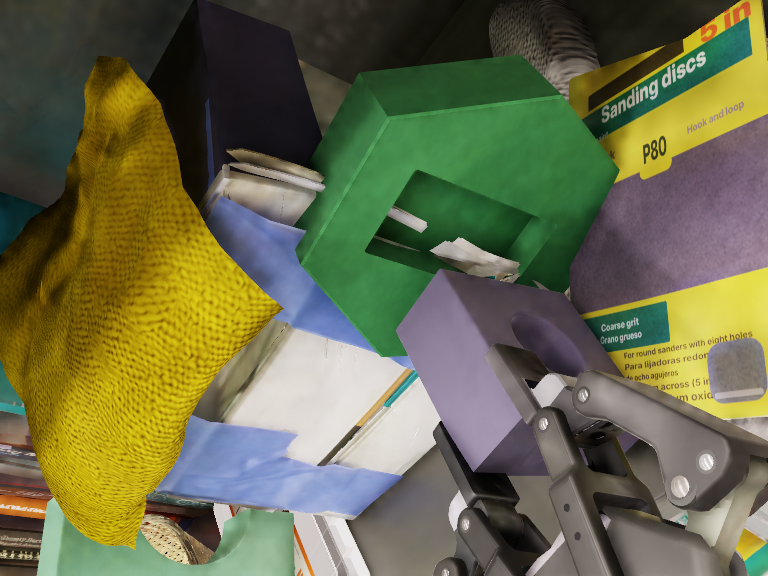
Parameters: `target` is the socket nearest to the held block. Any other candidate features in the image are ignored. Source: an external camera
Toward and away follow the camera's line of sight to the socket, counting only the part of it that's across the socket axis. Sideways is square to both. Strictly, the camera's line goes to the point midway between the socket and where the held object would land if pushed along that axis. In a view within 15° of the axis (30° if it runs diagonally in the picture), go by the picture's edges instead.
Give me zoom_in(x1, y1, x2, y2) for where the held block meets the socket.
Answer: zoom_in(290, 100, 670, 480)
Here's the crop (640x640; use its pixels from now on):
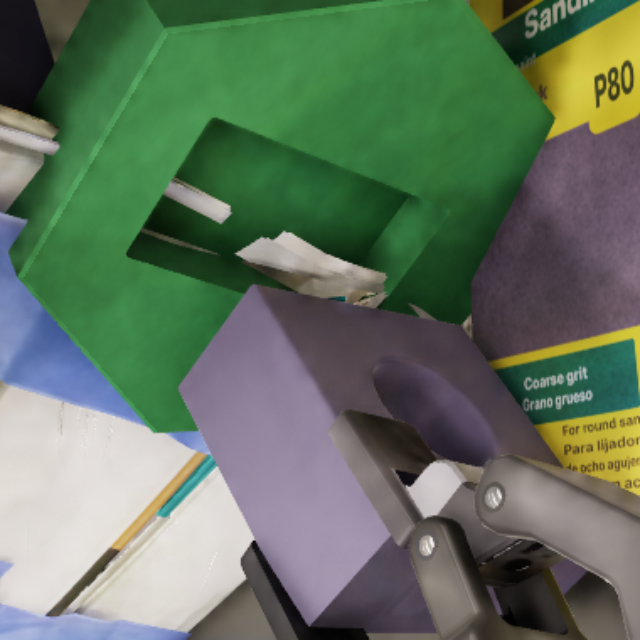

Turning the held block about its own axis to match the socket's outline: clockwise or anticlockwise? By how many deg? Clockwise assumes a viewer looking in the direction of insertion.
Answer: clockwise, 2°

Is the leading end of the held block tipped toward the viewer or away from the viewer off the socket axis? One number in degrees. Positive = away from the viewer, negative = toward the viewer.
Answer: -8

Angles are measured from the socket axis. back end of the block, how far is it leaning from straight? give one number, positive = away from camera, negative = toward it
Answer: +8°

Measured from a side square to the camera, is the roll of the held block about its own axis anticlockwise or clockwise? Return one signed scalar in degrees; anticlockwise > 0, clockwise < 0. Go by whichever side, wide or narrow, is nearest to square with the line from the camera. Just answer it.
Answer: 33

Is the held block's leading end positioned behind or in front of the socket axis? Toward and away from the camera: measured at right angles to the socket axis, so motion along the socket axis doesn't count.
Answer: behind

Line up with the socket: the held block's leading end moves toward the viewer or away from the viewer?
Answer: toward

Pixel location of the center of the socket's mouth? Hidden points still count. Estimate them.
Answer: [293, 232]

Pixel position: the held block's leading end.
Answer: [324, 355]

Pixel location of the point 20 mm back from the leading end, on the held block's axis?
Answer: [358, 411]

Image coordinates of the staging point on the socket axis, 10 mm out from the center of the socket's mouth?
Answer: [308, 255]

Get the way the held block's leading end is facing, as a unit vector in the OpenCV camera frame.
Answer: [-0.36, -0.68, 0.64]

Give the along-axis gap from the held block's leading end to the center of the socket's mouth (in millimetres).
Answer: 18.0 mm

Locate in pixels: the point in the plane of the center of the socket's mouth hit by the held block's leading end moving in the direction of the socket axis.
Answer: [298, 313]

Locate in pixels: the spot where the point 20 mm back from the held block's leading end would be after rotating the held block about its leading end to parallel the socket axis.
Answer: [354, 406]

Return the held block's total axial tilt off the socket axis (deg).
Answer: 8°
